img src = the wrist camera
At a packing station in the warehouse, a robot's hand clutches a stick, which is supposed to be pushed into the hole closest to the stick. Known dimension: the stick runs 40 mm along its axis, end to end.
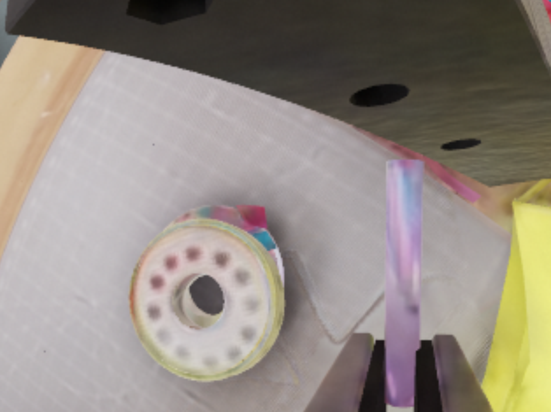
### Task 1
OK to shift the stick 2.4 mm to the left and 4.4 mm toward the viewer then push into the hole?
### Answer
No. Swing the stick's rear end 9° to the right and 5° toward the viewer, pivoting on its leading end. Then make that move, and push it straight in.
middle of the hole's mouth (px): (379, 95)
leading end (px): (405, 160)
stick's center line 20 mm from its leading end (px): (403, 282)
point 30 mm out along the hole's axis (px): (407, 282)
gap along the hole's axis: 10.3 mm
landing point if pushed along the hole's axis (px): (395, 102)
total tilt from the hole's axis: 10°
